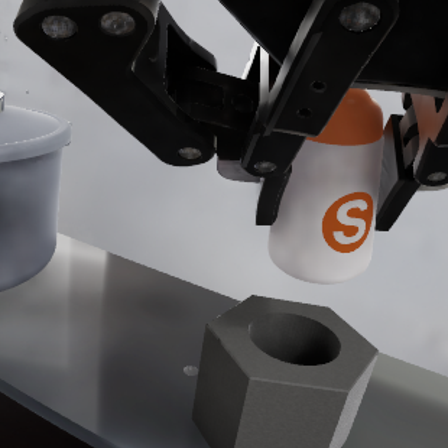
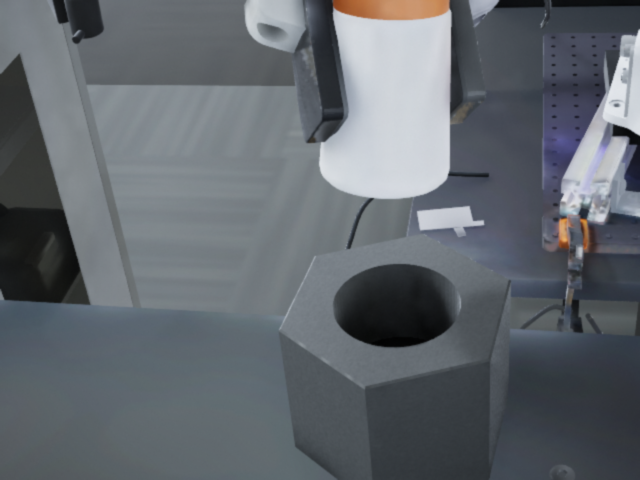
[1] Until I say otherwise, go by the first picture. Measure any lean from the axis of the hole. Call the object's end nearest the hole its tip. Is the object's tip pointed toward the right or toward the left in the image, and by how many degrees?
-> Toward the right, 6°

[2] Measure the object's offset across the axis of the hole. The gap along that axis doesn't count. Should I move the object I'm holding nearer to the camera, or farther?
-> I should move it farther.

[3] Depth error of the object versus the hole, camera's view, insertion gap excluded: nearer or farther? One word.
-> nearer

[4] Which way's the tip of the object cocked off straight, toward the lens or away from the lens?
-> Away
